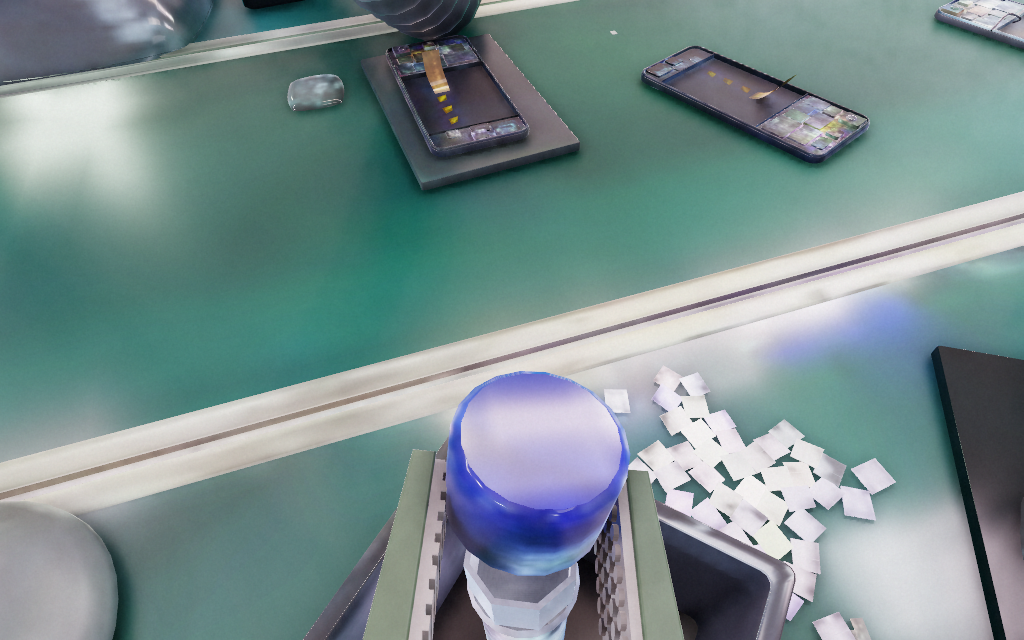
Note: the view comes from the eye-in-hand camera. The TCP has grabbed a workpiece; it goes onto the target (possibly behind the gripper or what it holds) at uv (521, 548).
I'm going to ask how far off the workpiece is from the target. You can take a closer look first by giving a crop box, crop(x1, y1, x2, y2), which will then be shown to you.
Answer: crop(390, 320, 670, 600)
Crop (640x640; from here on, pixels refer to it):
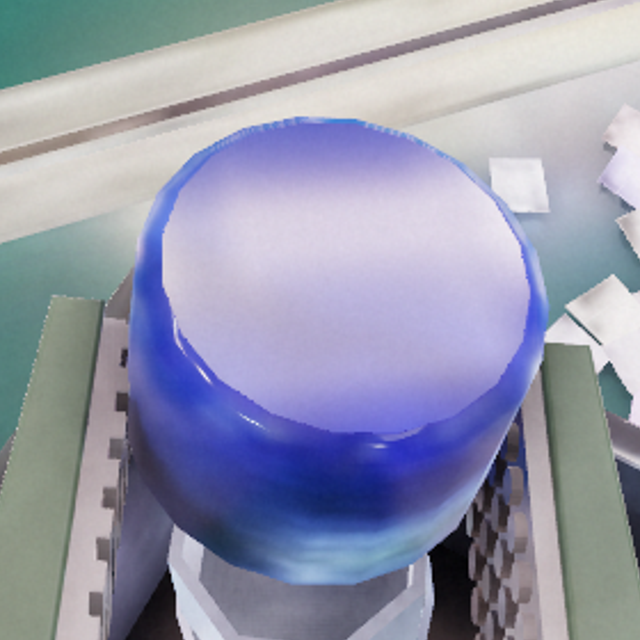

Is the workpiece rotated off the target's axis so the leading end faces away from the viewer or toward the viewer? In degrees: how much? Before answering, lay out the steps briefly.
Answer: Leading end at (308, 400)
20 mm back along its center line: (343, 275)
If it were straight, that would be at (305, 294)
The difference has a component of 20.0 px away from the viewer
At about 10.92 px/mm, that's 20.0 / 10.92 = 1.8 mm
Its upper end leans asin(1.8 / 20) = 5° that way, so its leading end points toward the viewer
Answer: 5 deg toward

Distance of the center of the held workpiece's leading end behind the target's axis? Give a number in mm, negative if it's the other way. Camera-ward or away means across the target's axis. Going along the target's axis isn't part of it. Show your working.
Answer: Leading end at (308, 400), target at (301, 522)
Gap along the axis ≈ 26.8 mm
Pushed straight on, it lands at (311, 508)
Its miss has a component of 14.4 px away from the viewer
Scale that way ≈ 9.4 px/mm
Offset = 14.4 / 9.4 = 1.5 mm
Answer: 1.5

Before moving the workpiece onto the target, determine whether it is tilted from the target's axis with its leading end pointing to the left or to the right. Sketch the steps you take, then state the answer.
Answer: Leading end at (308, 400)
20 mm back along its center line: (343, 275)
If it were straight, that would be at (305, 294)
The difference has a component of 38.5 px to the right
At about 12.22 px/mm, that's 38.5 / 12.22 = 3.2 mm
Its upper end leans asin(3.2 / 20) = 9° that way, so its leading end points to the left
Answer: left
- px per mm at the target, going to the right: 9.4
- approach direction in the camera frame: [0.03, 0.65, 0.76]
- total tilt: 11 deg
